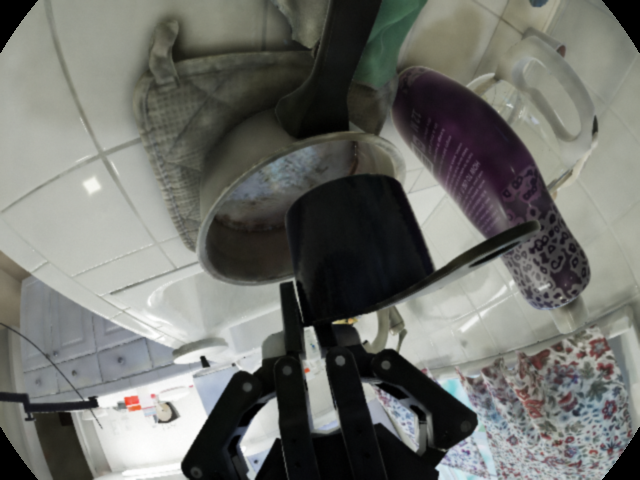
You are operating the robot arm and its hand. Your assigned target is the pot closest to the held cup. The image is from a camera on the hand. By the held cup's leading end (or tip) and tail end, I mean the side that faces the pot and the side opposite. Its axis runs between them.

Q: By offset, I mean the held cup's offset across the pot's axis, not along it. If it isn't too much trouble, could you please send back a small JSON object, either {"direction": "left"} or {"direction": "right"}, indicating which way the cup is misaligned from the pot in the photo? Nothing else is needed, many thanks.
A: {"direction": "right"}
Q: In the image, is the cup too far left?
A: No
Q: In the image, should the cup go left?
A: Yes
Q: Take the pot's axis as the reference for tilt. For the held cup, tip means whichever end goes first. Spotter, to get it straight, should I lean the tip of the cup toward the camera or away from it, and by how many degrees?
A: Away from the camera, 6°
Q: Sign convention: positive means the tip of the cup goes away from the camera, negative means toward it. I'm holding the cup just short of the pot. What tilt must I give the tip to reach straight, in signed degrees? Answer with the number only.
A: 6
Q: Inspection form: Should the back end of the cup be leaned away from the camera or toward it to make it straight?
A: The back end should be leaned 6° toward the camera.
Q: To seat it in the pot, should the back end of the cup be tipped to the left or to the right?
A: right
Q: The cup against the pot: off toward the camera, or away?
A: toward the camera
